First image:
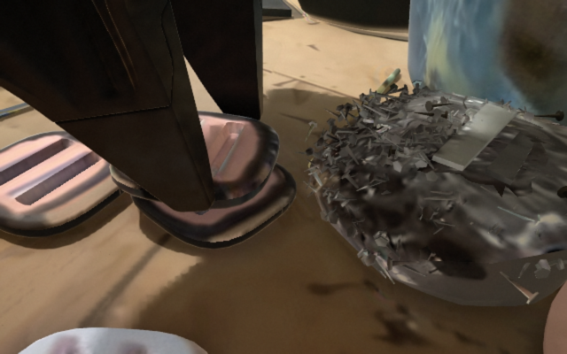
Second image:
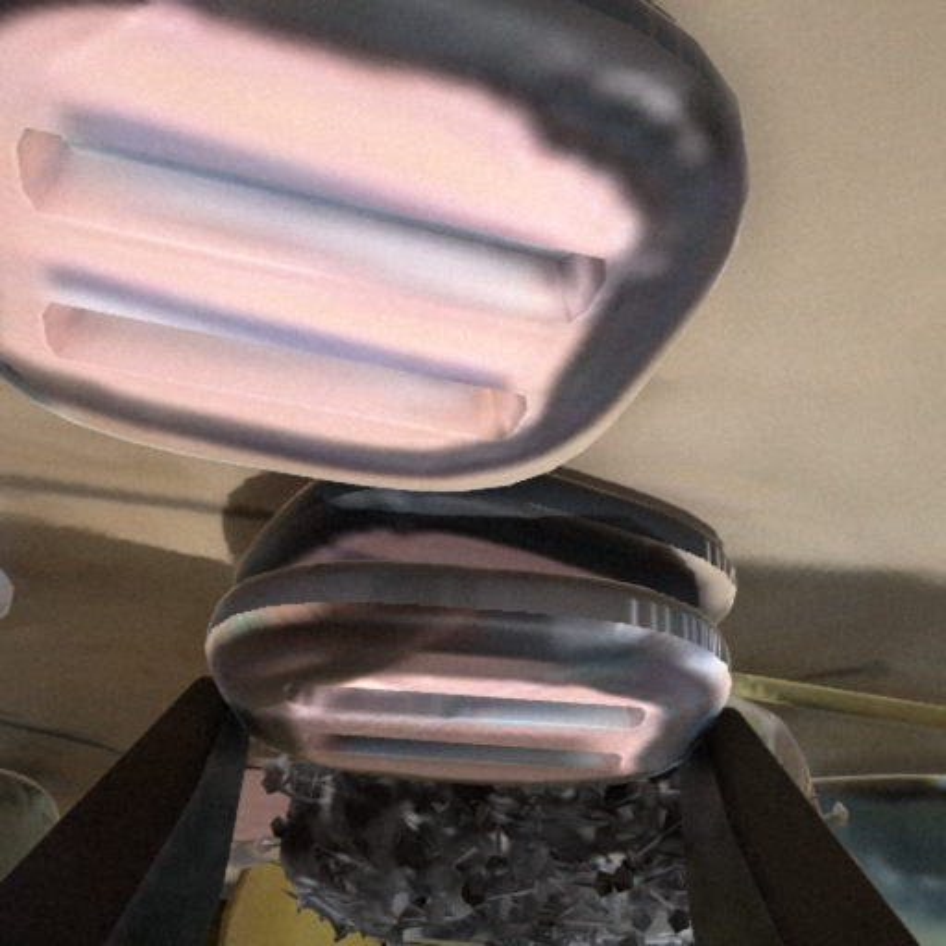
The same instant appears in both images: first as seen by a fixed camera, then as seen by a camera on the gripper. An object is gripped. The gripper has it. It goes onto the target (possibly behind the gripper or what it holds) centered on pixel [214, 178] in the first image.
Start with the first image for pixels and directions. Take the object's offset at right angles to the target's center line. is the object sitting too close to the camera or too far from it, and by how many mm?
too far from the camera, 1.6 mm
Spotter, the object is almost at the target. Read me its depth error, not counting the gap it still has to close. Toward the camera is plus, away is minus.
-1.6 mm
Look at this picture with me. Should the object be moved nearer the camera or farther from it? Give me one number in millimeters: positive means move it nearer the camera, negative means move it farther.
+1.6 mm
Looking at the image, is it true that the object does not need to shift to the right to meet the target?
No
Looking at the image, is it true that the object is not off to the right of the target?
Yes
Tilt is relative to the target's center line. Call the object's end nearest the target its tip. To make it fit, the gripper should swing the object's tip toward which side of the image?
Left
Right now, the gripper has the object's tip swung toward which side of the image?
Right
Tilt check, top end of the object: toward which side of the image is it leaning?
Left
